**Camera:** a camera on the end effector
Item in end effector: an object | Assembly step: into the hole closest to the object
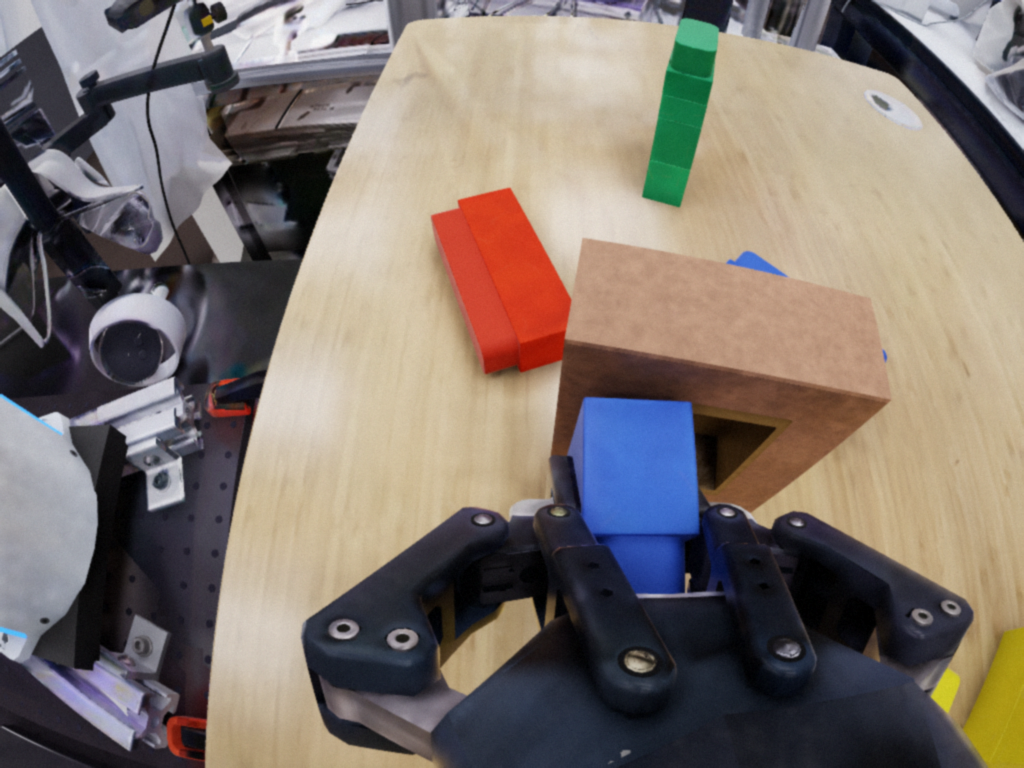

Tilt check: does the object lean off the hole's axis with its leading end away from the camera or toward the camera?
toward
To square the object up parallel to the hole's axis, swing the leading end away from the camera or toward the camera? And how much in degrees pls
away, 6°
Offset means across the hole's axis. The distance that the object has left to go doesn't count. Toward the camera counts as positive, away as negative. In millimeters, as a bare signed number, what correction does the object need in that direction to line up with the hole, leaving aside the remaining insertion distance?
-22.2
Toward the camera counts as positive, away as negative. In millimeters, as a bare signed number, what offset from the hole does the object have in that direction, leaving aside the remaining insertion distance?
22.2
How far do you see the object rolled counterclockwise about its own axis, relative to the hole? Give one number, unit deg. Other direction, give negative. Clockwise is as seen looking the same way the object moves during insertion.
-1
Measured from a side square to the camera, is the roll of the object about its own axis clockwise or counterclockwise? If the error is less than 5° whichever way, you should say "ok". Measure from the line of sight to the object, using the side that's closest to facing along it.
clockwise
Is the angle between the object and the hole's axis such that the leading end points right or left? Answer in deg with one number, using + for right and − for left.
-7
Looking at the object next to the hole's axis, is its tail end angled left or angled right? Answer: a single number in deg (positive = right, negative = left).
7
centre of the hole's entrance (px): [702, 457]
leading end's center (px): [619, 437]
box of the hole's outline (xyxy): [642, 411, 777, 490]
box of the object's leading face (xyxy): [564, 396, 692, 465]
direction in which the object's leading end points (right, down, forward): [0.06, -0.90, 0.43]
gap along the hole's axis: 4.6 mm
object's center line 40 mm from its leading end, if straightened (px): [602, 555]
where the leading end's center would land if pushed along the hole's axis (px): [620, 425]
